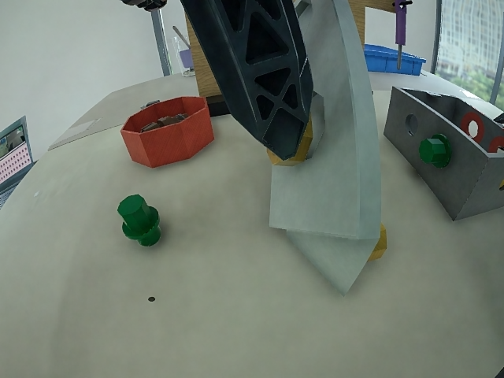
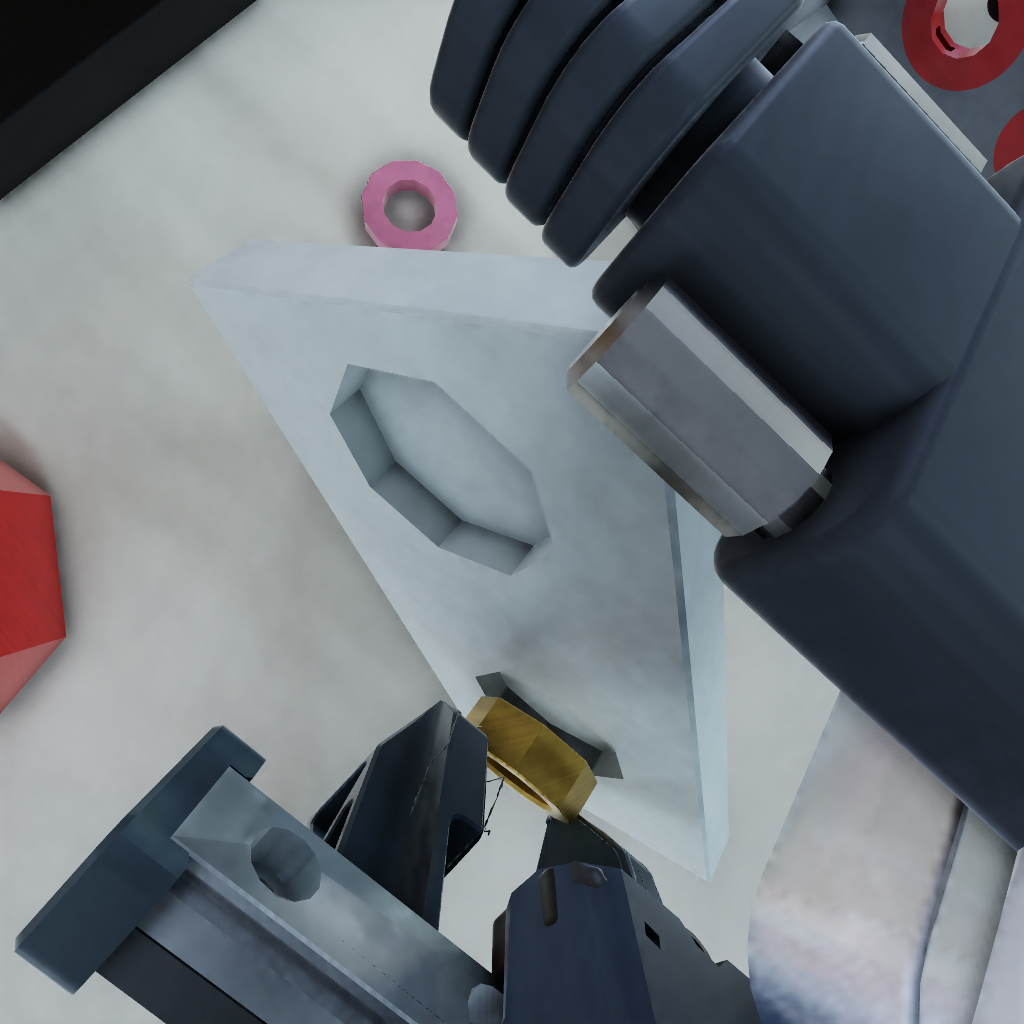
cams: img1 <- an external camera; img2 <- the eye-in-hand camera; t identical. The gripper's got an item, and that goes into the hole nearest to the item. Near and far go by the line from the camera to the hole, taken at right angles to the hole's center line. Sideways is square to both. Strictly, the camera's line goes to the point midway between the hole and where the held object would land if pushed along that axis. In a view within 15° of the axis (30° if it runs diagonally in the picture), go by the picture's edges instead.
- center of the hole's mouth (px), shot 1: (302, 125)

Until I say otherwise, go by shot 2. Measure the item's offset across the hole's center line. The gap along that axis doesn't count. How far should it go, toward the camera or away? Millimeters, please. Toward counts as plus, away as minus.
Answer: +4.5 mm

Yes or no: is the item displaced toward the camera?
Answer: No
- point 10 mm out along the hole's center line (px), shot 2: (520, 769)
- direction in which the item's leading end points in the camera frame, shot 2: [0.58, -0.71, 0.41]
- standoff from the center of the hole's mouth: 1.6 mm

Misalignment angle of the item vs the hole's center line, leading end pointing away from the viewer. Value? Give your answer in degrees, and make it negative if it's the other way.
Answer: -5

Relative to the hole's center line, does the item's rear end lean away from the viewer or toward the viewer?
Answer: away
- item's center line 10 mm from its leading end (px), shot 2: (510, 779)
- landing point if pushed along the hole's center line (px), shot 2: (542, 730)
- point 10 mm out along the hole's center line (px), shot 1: (282, 121)
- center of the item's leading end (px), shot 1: (297, 134)
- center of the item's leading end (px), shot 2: (538, 737)
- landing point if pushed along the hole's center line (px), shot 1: (300, 135)
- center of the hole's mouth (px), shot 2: (547, 726)

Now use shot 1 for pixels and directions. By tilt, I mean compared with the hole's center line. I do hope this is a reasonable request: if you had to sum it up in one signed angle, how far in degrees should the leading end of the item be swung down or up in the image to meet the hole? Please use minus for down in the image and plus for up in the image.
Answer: -5°

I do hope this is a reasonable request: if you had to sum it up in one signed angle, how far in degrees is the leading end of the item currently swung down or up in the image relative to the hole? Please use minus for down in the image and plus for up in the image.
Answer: +5°
